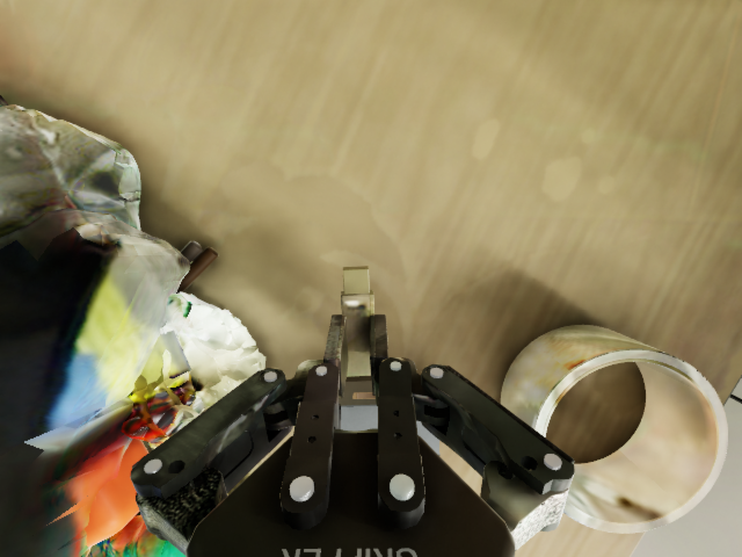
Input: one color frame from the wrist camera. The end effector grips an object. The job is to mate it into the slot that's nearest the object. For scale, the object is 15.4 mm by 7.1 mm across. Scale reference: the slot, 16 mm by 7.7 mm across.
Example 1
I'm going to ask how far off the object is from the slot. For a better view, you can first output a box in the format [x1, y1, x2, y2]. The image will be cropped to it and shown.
[220, 250, 430, 460]
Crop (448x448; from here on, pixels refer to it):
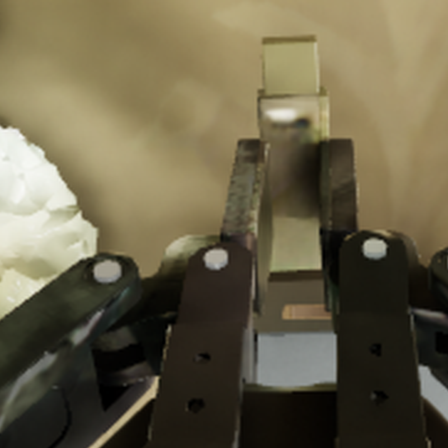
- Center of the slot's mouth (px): [321, 311]
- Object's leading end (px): [300, 263]
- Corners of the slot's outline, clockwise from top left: [289, 306], [353, 304], [354, 316], [288, 318]
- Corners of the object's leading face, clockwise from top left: [267, 257], [331, 254], [333, 270], [267, 274]
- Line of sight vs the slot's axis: 68.2°
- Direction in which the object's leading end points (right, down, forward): [0.03, 0.94, 0.33]
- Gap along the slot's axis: 14.2 mm
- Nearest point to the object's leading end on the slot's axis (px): [319, 255]
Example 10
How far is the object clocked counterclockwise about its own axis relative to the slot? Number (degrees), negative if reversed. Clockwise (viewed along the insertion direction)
3.0
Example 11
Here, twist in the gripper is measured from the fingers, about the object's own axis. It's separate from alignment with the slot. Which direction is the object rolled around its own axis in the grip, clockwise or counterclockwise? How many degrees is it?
Counterclockwise, 2.6°
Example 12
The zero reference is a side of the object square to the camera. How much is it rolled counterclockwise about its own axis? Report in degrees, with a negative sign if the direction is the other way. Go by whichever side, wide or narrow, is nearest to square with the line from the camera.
-0.1
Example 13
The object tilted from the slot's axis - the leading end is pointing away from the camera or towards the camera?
Away
